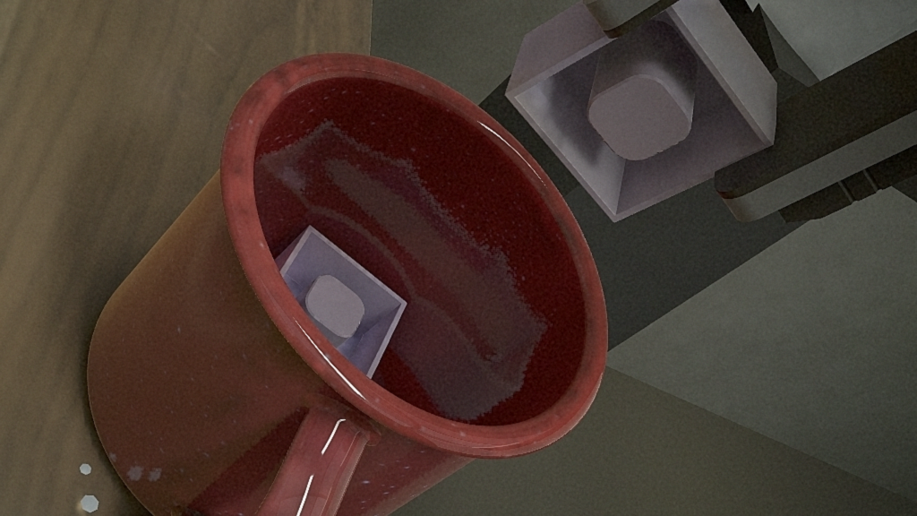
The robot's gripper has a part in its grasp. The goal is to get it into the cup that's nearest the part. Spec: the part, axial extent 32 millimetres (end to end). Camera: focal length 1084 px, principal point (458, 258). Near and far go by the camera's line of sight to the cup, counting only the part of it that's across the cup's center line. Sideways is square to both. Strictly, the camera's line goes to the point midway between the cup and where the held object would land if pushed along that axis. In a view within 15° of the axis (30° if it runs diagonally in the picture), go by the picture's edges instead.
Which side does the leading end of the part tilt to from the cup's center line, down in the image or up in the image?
up
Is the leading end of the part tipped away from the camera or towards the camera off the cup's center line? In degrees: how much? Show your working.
If it were straight, the part would be seen about 60° from end-on
It's seen about 64° from end-on
Its tail end leans 64 - 60 = 4° away from the camera, so its leading end points towards the camera
=> towards, 4°
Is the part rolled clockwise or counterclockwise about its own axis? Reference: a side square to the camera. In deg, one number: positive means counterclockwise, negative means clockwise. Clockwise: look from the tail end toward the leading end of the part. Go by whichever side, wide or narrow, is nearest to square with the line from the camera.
26
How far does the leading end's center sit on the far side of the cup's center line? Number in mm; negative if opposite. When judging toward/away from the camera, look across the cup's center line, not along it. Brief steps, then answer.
Leading end at (568, 129), cup at (438, 235)
Gap along the axis ≈ 37.6 mm
Pushed straight in, it lands at (443, 237)
Its miss has a component of 1.7 px away from the camera
Scale that way ≈ 3.11 px/mm
Offset = 1.7 / 3.11 = 0.5 mm
=> 0.5
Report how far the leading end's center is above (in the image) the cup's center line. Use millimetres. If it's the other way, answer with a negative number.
-0.9
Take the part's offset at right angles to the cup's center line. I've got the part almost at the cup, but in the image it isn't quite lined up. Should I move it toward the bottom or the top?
top
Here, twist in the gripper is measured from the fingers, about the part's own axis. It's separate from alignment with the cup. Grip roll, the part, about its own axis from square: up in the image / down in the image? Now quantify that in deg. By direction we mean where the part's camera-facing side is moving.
down, 6°
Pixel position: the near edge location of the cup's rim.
(323, 334)
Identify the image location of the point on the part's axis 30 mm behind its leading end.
(716, 49)
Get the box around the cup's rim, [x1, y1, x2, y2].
[253, 68, 592, 426]
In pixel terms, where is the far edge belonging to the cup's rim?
(523, 162)
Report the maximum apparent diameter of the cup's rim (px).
419 px
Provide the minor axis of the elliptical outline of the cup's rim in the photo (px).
260 px
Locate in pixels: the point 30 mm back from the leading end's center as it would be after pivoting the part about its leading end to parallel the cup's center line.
(693, 21)
